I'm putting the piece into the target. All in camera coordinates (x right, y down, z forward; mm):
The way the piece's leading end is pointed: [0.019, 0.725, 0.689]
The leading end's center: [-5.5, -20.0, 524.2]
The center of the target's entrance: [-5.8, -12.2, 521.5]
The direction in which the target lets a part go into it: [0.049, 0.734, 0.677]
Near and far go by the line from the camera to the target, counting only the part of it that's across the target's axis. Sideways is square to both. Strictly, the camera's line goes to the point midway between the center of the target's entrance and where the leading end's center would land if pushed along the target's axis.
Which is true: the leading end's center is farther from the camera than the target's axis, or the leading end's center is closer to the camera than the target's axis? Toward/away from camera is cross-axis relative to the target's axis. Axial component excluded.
Farther
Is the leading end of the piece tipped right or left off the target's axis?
Left
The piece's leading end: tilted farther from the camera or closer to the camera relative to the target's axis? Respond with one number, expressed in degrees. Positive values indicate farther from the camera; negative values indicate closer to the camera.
1
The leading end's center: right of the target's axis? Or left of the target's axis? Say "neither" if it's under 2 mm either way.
neither
